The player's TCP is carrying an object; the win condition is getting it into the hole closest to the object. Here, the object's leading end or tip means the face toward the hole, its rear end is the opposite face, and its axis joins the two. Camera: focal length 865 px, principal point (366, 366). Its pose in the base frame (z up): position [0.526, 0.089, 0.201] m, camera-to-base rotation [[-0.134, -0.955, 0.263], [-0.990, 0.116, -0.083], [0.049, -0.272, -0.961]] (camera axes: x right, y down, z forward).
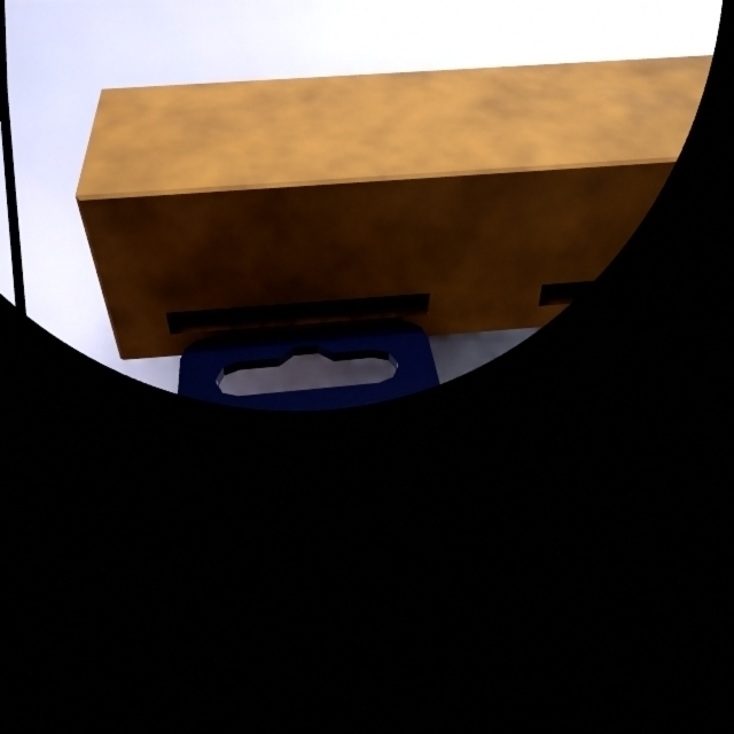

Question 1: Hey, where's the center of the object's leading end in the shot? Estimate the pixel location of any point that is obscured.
(303, 332)

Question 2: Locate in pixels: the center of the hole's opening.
(300, 313)

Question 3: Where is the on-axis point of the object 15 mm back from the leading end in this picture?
(309, 393)

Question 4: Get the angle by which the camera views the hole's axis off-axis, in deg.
40 deg

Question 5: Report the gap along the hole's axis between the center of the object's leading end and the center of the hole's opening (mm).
0.9 mm

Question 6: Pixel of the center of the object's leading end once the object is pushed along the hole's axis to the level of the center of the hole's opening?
(303, 329)

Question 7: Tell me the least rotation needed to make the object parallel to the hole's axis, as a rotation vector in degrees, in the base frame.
[0, -1, 0]

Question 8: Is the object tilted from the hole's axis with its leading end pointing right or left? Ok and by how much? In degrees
0 deg

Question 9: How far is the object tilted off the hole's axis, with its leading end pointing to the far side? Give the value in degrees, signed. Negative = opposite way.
1

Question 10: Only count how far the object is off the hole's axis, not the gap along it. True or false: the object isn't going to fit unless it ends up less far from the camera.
True

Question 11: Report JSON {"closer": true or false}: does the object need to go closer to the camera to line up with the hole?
{"closer": true}

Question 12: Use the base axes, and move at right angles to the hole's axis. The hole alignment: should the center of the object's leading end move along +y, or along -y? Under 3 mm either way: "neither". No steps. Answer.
neither

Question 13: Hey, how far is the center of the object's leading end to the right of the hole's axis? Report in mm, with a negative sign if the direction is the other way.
0.4

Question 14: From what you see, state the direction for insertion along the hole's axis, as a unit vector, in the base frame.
[0.86, -0.03, -0.51]
